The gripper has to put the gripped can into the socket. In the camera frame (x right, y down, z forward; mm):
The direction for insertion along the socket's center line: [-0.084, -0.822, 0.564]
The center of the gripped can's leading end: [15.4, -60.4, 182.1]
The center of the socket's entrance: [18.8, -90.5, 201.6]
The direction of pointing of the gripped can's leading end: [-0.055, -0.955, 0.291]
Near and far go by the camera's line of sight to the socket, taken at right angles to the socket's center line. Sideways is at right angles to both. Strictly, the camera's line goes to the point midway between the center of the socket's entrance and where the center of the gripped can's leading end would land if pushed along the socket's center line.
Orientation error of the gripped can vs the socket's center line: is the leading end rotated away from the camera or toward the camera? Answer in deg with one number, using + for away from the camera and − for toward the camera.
-17
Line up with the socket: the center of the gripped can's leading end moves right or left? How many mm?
Right, 6 mm
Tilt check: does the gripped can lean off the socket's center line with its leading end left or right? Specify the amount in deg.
Right, 6°
